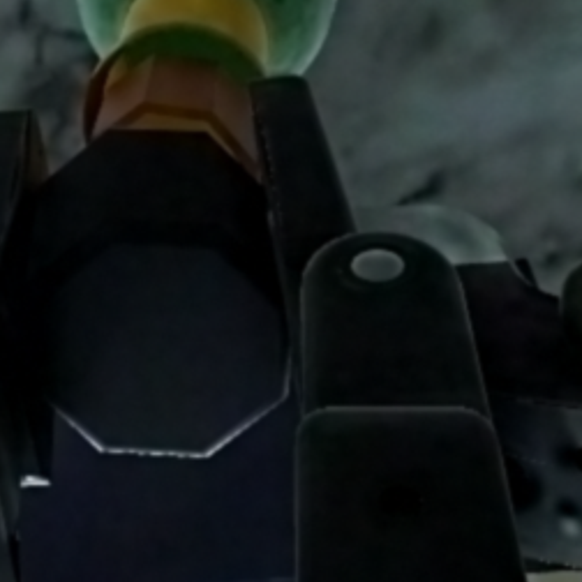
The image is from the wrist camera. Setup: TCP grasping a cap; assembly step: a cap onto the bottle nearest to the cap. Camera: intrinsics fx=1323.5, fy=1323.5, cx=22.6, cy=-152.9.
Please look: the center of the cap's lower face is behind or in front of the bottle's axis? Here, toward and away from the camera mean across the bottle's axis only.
in front
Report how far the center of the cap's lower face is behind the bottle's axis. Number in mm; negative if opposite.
-3.1
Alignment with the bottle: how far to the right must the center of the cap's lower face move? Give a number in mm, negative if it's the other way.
1.0
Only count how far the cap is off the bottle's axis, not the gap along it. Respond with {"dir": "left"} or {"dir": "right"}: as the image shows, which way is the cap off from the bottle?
{"dir": "left"}
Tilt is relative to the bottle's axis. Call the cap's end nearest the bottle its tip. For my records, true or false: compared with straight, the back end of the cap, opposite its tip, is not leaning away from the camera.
False
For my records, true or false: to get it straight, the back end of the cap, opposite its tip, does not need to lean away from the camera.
True
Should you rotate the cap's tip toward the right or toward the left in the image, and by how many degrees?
Toward the right, 6.7°
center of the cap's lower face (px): [153, 226]
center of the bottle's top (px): [169, 184]
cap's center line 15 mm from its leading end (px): [156, 308]
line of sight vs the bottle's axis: 25.2°
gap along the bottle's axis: 17.8 mm
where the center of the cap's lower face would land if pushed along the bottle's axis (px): [165, 159]
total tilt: 7.5°
